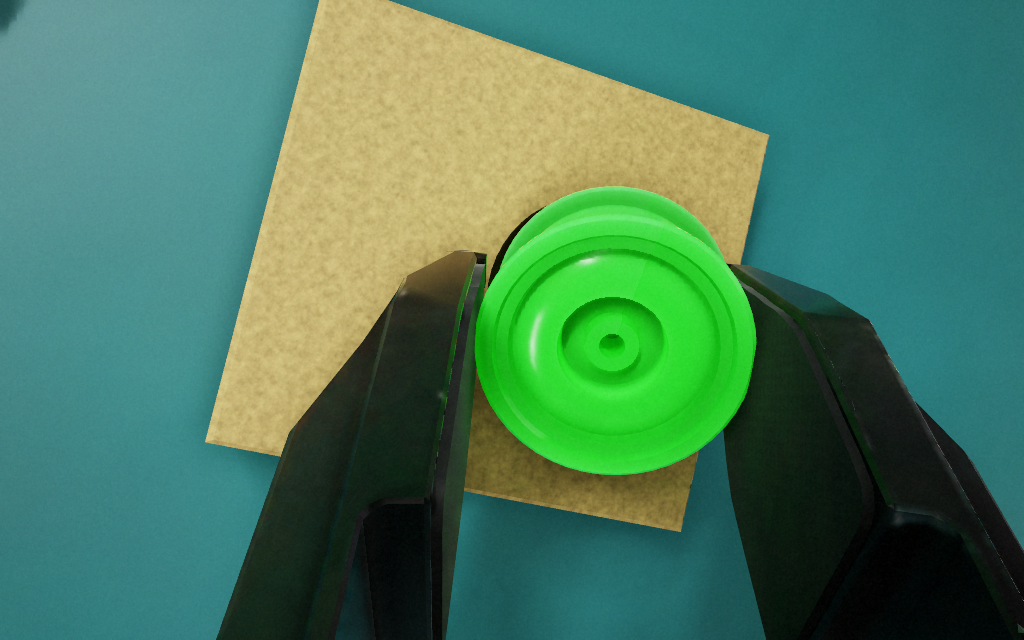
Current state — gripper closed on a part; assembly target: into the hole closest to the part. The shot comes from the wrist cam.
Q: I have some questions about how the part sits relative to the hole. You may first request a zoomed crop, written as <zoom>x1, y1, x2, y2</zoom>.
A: <zoom>440, 80, 870, 510</zoom>
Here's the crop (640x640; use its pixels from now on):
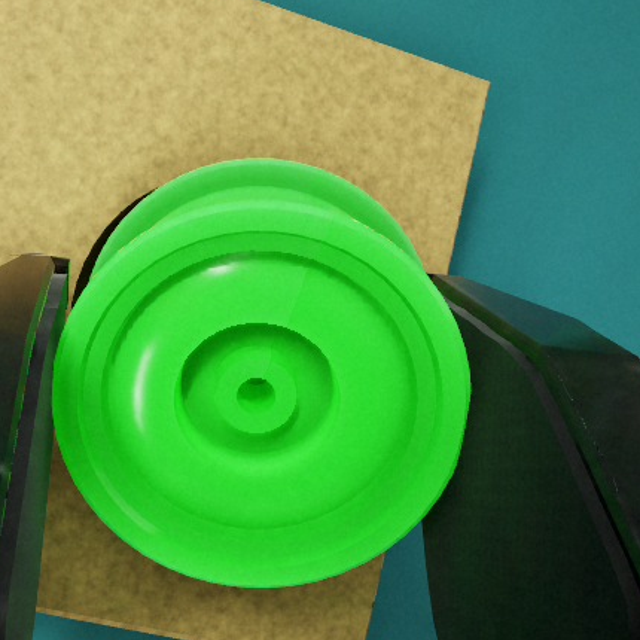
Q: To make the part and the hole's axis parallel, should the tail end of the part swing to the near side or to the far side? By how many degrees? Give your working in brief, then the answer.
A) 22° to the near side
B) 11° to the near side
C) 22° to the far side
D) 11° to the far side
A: Leading end at (254, 329)
20 mm back along its center line: (256, 405)
If it were straight, that would be at (350, 326)
The difference has a component of 83.2 px to the near side
At about 11.29 px/mm, that's 83.2 / 11.29 = 7.4 mm
Its tail end leans asin(7.4 / 20) = 22° that way, so its leading end points to the far side
So: C
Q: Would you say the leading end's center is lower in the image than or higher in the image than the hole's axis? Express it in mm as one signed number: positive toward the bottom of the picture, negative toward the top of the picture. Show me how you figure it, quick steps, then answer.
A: Leading end at (254, 329), hole at (222, 332)
Gap along the axis ≈ 12.8 mm
Pushed straight in, it lands at (209, 331)
Its miss has a component of 1.1 px toward the top of the picture
Scale that way ≈ 9.13 px/mm
Offset = 1.1 / 9.13 = 0.1 mm
So: -0.1
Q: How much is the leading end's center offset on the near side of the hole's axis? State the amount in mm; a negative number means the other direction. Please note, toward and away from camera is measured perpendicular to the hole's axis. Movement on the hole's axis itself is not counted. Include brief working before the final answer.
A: Leading end at (254, 329), hole at (222, 332)
Gap along the axis ≈ 12.8 mm
Pushed straight in, it lands at (209, 331)
Its miss has a component of 13.6 px to the near side
Scale that way ≈ 8.58 px/mm
Offset = 13.6 / 8.58 = 1.6 mm
So: 1.6
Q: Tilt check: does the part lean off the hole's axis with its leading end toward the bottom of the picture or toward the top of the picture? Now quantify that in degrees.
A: Up, 18°
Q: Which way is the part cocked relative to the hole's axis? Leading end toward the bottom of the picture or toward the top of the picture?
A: Up
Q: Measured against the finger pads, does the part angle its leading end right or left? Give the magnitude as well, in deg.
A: Right, 5°
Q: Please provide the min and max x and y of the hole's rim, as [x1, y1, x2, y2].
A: [69, 174, 365, 488]
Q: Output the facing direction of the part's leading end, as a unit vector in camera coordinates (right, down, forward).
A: [0.12, -0.33, 0.94]
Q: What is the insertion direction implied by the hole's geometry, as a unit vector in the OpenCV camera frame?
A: [-0.26, -0.01, 0.97]
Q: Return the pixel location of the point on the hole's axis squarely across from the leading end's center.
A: (269, 330)
